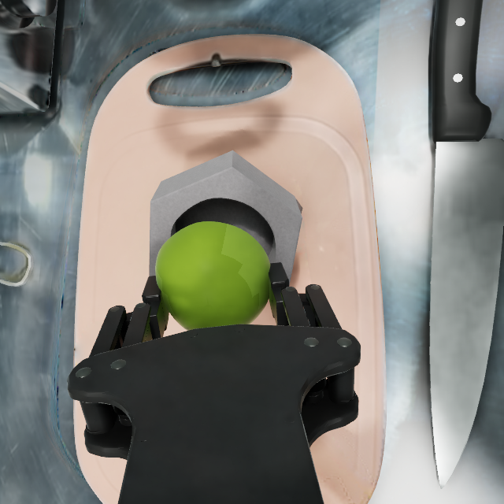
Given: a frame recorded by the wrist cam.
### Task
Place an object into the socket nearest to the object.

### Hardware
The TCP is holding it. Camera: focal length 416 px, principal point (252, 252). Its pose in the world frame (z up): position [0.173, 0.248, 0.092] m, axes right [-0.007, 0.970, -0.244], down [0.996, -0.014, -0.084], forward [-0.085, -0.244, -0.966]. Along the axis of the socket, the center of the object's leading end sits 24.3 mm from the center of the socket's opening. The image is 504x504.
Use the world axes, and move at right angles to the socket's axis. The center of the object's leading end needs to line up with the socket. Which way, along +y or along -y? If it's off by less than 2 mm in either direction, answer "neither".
+y

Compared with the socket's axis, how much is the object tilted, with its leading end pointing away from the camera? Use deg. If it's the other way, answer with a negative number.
+1

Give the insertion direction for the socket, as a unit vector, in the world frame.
[-0.53, -0.24, -0.82]

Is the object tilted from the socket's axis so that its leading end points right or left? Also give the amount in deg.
0°

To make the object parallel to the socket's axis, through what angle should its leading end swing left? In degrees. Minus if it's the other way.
0

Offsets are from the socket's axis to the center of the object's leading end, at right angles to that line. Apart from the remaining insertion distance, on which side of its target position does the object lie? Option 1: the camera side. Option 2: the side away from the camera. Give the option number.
2

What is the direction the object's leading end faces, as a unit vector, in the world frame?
[-0.51, -0.24, -0.83]

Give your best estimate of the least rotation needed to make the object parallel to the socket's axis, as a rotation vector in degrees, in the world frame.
[0, 1, 0]

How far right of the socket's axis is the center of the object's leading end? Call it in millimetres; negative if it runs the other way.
-3

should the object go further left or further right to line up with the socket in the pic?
further right
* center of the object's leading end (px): (214, 276)
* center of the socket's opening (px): (223, 249)
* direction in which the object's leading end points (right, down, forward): [-0.03, -0.43, 0.90]
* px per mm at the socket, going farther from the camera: 1.7
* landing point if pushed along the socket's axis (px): (216, 252)
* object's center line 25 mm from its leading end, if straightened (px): (211, 306)
